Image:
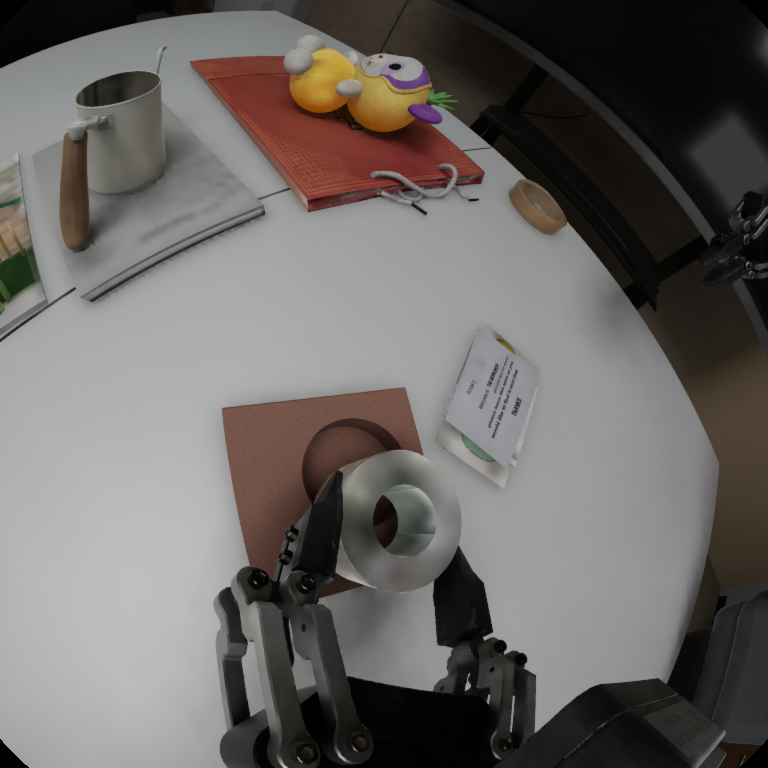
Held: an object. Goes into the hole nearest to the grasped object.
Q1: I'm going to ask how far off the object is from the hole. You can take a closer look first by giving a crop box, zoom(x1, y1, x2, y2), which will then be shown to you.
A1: zoom(170, 280, 530, 640)
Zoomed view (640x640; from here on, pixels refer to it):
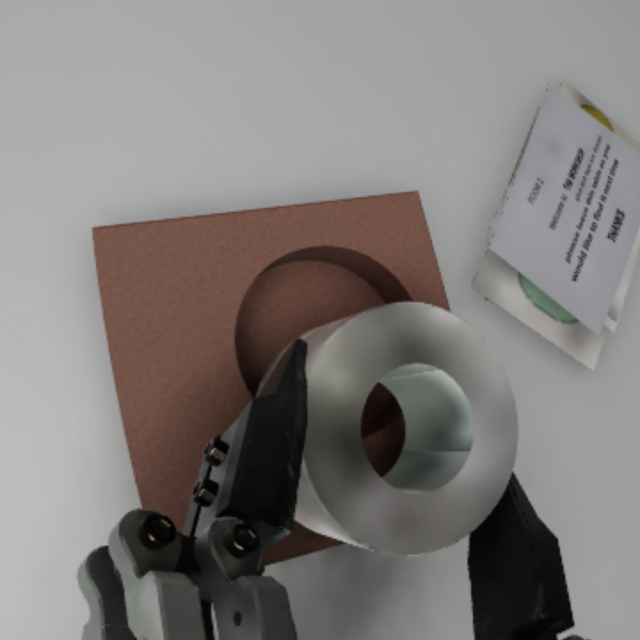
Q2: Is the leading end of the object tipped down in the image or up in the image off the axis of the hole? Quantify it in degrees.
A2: 2 degrees up
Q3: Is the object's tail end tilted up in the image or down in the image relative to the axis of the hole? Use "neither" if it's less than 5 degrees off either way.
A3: neither
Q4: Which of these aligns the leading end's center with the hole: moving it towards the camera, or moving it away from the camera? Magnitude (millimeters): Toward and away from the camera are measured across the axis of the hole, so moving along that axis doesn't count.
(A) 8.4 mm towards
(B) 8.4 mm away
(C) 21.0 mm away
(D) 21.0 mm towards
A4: B
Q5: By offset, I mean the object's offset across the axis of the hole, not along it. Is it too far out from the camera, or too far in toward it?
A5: Too far in toward the camera, 8.4 mm.
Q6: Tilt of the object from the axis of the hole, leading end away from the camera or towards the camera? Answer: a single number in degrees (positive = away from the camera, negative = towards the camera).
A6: -7
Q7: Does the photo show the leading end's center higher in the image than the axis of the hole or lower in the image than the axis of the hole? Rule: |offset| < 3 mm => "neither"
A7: Lower
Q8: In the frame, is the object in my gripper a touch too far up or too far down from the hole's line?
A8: down
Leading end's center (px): (357, 430)
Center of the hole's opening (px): (334, 342)
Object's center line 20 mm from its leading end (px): (393, 429)
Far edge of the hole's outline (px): (421, 323)
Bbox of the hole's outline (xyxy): [234, 246, 424, 442]
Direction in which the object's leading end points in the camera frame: [-0.49, 0.33, 0.80]
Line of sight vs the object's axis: 28 degrees
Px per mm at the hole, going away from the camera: 2.9
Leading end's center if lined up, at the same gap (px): (361, 330)
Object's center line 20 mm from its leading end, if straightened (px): (384, 429)
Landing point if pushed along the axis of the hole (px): (329, 430)
